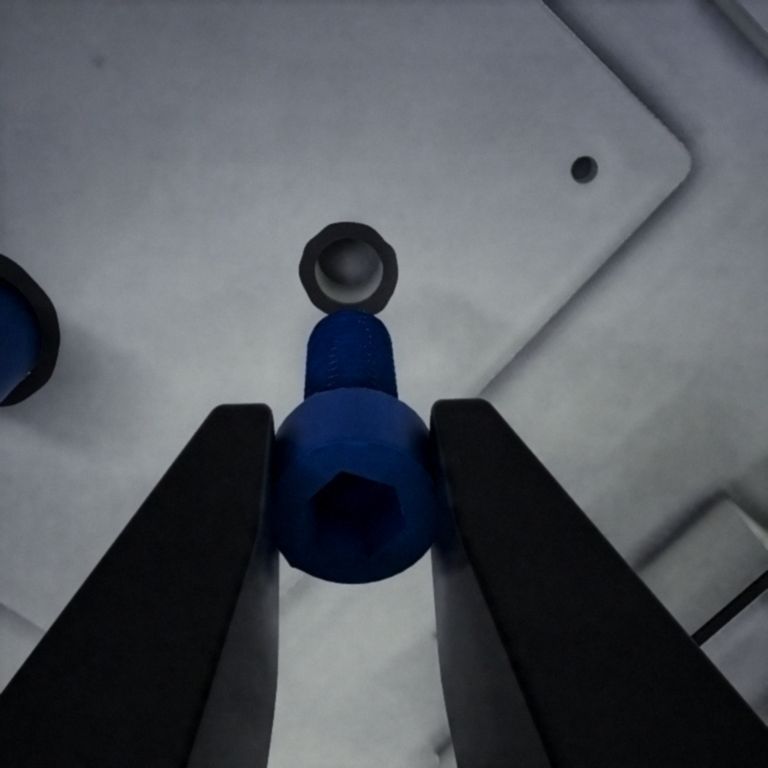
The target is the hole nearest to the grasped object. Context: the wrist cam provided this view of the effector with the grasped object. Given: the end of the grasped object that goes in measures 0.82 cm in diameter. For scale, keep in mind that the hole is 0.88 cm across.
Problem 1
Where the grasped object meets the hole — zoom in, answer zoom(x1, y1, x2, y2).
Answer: zoom(160, 140, 520, 500)
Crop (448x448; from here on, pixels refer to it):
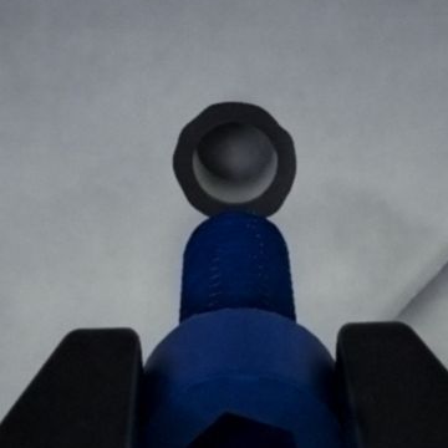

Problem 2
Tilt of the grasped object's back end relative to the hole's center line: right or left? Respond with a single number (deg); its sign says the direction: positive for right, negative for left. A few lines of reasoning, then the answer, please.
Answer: Leading end at (235, 254)
20 mm back along its center line: (240, 391)
If it were straight, that would be at (236, 356)
The difference has a component of 3.3 px right
At about 15.75 px/mm, that's 3.3 / 15.75 = 0.2 mm
Its back end leans asin(0.2 / 20) = 1° that way, so its leading end points left
So: +1

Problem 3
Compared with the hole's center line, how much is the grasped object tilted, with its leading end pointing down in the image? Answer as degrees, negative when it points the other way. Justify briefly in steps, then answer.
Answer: Leading end at (235, 254)
20 mm back along its center line: (240, 391)
If it were straight, that would be at (236, 356)
The difference has a component of 36.7 px down in the image
At about 14.34 px/mm, that's 36.7 / 14.34 = 2.6 mm
Its back end leans asin(2.6 / 20) = 7° that way, so its leading end points up in the image
So: -7
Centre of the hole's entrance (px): (235, 164)
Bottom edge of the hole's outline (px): (235, 205)
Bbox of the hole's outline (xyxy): [192, 122, 277, 205]
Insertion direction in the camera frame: [-0.04, -0.36, 0.93]
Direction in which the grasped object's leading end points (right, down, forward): [-0.05, -0.48, 0.88]

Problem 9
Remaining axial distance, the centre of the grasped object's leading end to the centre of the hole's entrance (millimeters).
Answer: Unclear when looking along the axis: probably 21 to 34 mm. A look from the side would settle it.
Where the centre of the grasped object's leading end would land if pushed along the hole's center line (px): (235, 163)
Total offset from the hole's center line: 0.1 mm
